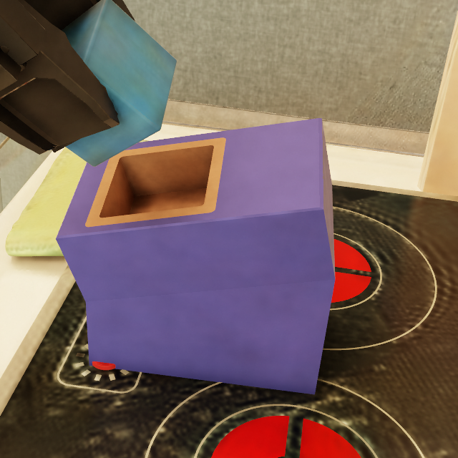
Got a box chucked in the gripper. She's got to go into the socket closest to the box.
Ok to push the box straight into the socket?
Not yet. Tilt the box's back end 29.9° right, pivoting on its leading end. Roll it 8.7° counterclockwise, as seen from its back end. Then push it straight in.
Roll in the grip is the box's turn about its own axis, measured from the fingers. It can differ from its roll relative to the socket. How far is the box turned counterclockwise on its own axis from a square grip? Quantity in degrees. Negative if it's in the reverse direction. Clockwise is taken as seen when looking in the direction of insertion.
-7.7
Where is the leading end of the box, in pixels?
(136, 114)
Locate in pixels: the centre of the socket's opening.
(158, 179)
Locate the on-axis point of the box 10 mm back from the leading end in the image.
(112, 94)
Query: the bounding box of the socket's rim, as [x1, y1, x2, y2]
[98, 144, 214, 218]
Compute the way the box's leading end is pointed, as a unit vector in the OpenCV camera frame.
[0.65, 0.50, 0.57]
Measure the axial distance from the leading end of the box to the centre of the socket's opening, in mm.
25.7
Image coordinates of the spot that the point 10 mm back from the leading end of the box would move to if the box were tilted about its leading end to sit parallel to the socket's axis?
(126, 85)
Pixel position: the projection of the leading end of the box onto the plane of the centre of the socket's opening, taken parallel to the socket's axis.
(158, 180)
